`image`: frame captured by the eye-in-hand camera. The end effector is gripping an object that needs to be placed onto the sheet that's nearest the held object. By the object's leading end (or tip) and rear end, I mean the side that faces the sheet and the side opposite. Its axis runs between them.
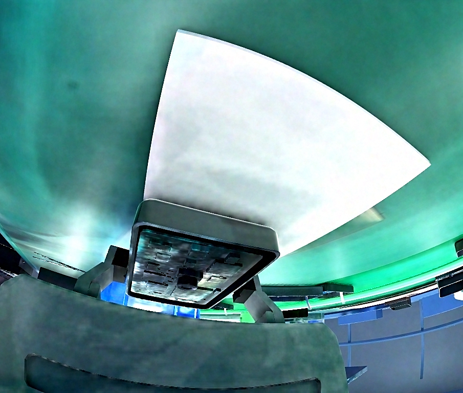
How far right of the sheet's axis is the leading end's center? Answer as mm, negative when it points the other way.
-25.1
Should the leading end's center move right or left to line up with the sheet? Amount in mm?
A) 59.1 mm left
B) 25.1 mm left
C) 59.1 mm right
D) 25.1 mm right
D
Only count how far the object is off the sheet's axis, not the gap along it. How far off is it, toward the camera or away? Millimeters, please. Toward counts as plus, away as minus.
-8.1 mm
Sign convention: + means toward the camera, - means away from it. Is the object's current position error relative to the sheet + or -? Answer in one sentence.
The error is -.
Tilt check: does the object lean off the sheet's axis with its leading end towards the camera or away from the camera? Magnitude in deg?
Away, 11.3 degrees
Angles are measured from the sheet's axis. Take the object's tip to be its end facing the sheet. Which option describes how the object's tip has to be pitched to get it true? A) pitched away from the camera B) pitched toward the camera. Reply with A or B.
B
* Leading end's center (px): (185, 261)
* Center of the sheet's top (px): (223, 241)
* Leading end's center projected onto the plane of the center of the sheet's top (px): (188, 242)
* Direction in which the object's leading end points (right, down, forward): [0.06, -0.73, 0.68]
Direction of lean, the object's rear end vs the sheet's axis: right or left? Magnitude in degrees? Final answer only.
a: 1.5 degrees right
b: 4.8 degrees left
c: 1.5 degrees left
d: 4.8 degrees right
a
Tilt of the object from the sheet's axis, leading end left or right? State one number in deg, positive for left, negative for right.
1.5
